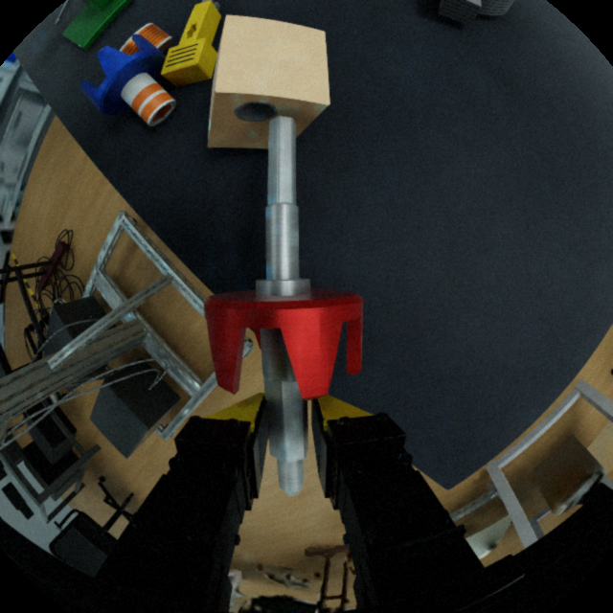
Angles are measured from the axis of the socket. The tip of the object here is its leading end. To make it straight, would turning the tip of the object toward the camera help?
Yes

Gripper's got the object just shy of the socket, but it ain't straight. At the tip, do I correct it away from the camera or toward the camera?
Toward

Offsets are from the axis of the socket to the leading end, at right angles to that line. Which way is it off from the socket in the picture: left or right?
Right
